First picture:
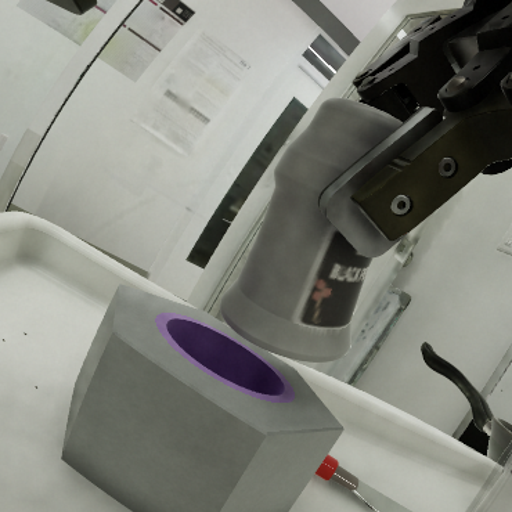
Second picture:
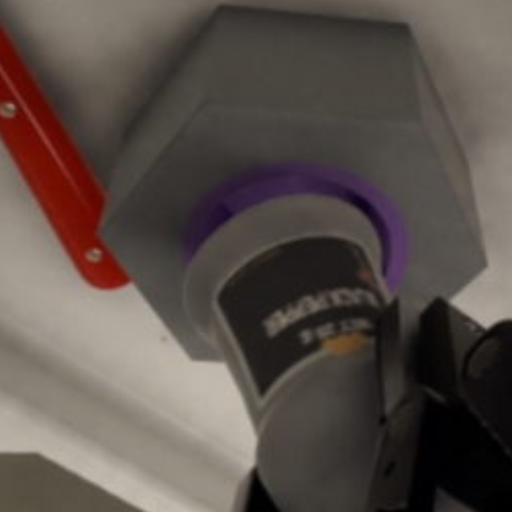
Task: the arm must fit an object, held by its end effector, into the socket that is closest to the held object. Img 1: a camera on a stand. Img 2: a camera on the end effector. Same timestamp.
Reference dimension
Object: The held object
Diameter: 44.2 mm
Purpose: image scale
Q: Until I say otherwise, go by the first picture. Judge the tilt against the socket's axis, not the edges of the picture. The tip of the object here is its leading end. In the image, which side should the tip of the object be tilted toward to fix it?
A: Left

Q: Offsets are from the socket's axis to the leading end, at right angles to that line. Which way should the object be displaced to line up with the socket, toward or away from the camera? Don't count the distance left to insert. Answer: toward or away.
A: away

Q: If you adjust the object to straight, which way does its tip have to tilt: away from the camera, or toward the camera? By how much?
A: Toward the camera, 16 degrees

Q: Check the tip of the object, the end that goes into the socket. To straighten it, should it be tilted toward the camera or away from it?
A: Toward the camera

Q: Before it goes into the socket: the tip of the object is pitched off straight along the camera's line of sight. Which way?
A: Away from the lens

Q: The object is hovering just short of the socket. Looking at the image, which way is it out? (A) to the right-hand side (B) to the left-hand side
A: A
